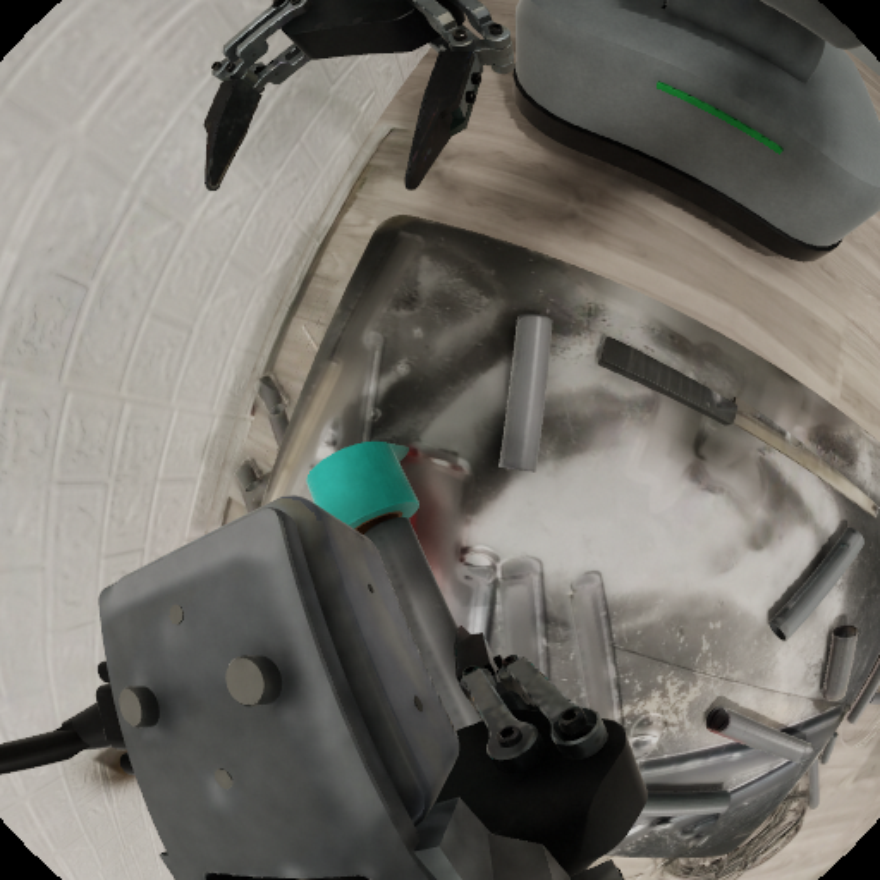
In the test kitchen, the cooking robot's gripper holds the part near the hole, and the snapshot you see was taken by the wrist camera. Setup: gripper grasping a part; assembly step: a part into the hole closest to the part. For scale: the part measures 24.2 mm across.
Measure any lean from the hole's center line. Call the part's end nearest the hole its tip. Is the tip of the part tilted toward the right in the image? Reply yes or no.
yes
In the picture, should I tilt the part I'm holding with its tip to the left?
Yes
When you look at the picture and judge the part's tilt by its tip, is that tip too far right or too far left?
The tip is too far right.
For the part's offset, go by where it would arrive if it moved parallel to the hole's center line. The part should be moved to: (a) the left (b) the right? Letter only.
a
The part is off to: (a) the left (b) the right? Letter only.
b
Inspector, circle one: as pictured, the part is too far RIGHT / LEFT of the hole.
Right
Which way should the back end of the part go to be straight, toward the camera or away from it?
Away from the camera, by 6°.
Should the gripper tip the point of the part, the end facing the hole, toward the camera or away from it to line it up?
Toward the camera
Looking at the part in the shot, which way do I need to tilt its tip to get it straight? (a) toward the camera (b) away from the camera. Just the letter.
a
